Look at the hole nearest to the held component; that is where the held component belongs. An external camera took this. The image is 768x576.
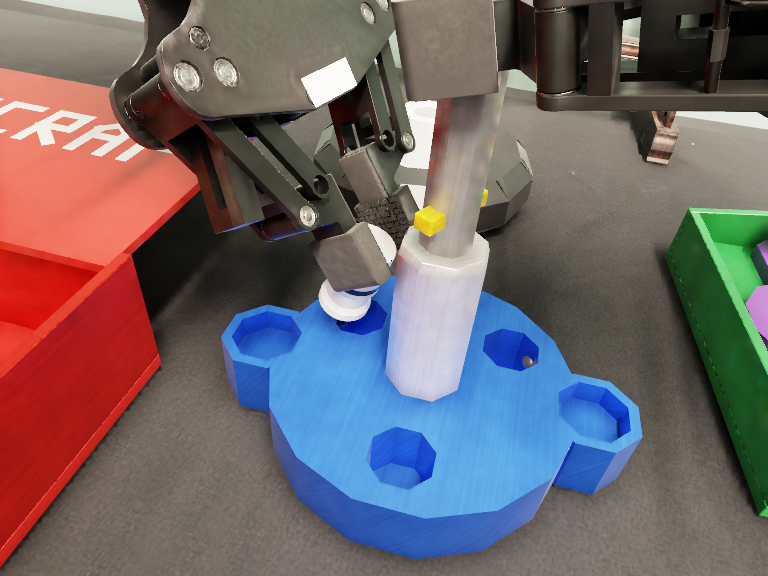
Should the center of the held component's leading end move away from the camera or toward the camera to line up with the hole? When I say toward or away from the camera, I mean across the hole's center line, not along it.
toward
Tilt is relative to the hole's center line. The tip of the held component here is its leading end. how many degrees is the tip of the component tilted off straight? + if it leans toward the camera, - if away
-9°
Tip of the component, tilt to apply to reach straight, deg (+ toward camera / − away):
9°
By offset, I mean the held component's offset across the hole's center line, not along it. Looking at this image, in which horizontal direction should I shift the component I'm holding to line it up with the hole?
To the right.
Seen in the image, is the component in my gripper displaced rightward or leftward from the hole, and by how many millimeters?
Leftward, 6.1 mm
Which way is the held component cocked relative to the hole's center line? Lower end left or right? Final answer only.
left
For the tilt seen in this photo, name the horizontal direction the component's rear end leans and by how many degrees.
Right, 15°
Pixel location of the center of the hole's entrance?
[359, 315]
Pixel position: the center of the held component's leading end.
[342, 302]
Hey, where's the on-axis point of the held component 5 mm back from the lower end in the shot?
[346, 294]
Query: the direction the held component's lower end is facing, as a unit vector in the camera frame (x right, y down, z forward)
[-0.32, 0.62, 0.72]
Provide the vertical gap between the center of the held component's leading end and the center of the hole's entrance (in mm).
4.9 mm
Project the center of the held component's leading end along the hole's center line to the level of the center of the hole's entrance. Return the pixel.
[342, 312]
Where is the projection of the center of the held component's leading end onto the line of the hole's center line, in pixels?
[360, 305]
